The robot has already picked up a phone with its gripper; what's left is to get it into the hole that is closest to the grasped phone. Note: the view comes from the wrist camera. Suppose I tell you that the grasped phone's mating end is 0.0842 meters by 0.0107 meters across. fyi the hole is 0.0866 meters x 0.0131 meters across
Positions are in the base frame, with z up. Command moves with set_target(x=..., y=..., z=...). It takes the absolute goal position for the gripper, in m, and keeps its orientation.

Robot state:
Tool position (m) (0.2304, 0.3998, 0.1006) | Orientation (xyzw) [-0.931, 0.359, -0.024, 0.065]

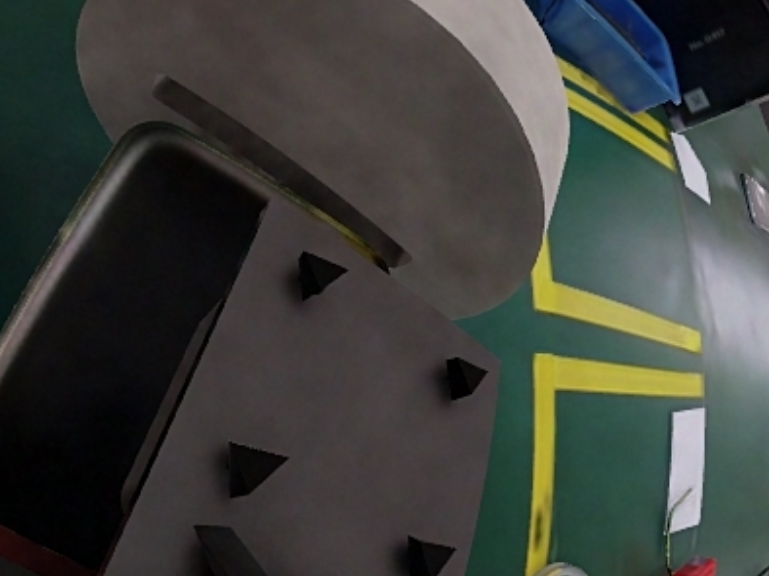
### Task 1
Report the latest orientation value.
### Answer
[-0.931, 0.359, -0.024, 0.065]
